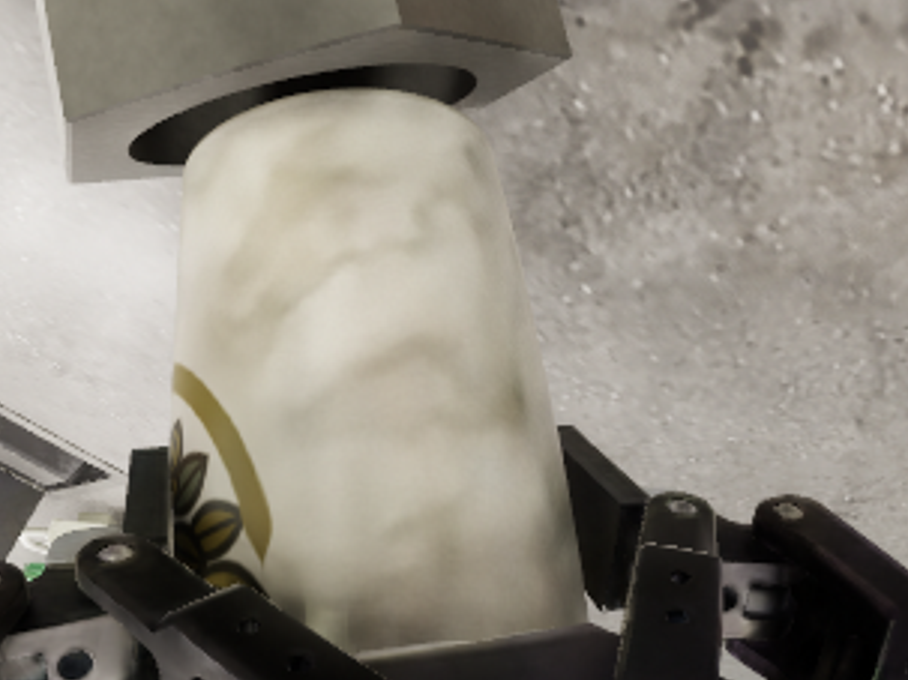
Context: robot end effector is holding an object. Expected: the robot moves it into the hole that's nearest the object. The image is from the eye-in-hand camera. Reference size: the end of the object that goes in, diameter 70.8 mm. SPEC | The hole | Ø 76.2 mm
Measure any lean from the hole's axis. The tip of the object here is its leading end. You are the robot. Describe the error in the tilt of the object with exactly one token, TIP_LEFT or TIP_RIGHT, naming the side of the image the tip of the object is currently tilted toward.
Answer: TIP_RIGHT
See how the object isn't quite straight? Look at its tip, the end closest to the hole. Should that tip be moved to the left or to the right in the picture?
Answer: Left
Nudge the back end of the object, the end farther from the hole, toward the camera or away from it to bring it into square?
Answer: Away from it
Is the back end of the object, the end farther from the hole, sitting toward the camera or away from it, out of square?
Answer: Toward the camera
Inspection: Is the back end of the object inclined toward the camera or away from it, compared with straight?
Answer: The back end is inclined 19° toward the camera.
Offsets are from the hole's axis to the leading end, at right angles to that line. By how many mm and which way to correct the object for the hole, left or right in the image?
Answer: 5.0 mm left
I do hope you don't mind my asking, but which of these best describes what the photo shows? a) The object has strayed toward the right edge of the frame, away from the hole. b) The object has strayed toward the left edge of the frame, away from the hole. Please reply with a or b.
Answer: a
